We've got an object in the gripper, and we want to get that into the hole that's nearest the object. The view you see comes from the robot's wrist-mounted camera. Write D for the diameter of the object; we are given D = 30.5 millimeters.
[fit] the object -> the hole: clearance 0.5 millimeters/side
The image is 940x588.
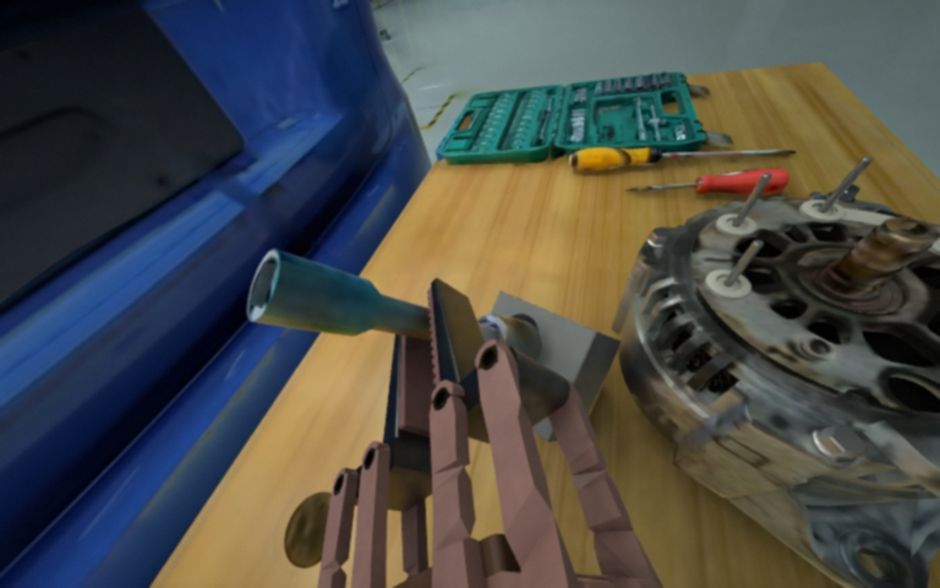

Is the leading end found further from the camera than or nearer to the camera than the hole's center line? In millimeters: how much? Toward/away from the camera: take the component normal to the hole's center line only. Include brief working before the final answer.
Leading end at [520, 344], hole at [518, 336]
Gap along the axis ≈ 3.7 mm
Pushed straight in, it lands at [524, 345]
Its miss has a component of 7.3 px nearer to the camera
Scale that way ≈ 1.26 px/mm
Offset = 7.3 / 1.26 = 5.8 mm
Answer: Nearer, 5.8 mm
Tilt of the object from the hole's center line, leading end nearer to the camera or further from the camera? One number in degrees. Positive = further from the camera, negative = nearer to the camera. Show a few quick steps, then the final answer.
If it were straight, the object would be seen about 36° from end-on
It's seen about 32° from end-on
Its back end leans 36 - 32 = 4° nearer to the camera, so its leading end points further from the camera
Answer: +4
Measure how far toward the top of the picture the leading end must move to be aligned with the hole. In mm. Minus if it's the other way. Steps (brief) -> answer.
Leading end at [520, 344], hole at [518, 336]
Gap along the axis ≈ 3.7 mm
Pushed straight in, it lands at [524, 345]
Its miss has a component of 7.2 px toward the bottom of the picture
Scale that way ≈ 1.53 px/mm
Offset = 7.2 / 1.53 = 4.7 mm
Answer: +4.7
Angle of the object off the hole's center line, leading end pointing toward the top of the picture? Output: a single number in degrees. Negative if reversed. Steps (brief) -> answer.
Leading end at [520, 344]
50 mm back along its center line: [470, 334]
If it were straight, that would be at [466, 332]
The difference has a component of 1.1 px toward the bottom of the picture
At about 1.92 px/mm, that's 1.1 / 1.92 = 0.6 mm
Its back end leans asin(0.6 / 50) = 1° that way, so its leading end points toward the top of the picture
Answer: +1
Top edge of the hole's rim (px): [523, 313]
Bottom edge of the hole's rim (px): [513, 360]
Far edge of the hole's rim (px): [500, 332]
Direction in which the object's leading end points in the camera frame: [0.65, 0.23, 0.72]
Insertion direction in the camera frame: [0.69, 0.25, 0.68]
